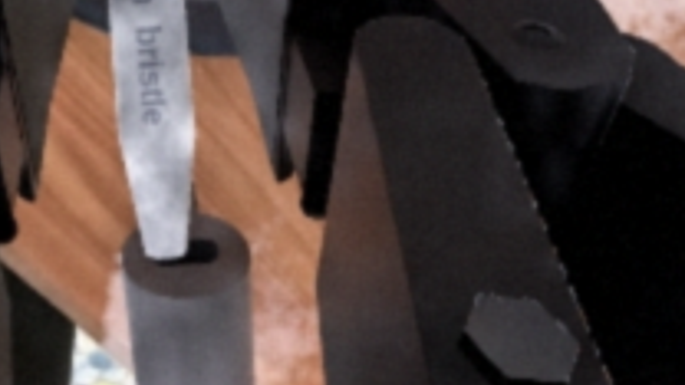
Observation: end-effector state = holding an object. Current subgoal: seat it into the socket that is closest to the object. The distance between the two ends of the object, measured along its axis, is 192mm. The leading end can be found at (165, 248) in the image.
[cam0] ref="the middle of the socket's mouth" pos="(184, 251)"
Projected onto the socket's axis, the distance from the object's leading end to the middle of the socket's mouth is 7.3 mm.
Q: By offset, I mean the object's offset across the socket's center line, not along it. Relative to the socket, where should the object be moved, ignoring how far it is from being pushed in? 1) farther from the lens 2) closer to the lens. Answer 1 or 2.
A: 1
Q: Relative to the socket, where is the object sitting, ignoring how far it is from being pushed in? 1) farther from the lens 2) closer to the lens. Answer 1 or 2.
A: 2
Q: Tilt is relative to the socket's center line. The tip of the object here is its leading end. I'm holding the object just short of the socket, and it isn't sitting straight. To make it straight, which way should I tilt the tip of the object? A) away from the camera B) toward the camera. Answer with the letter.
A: B
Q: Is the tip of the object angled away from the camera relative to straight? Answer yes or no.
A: yes
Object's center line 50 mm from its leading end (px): (149, 44)
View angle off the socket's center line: 50°
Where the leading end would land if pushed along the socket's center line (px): (167, 274)
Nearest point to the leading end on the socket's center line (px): (182, 226)
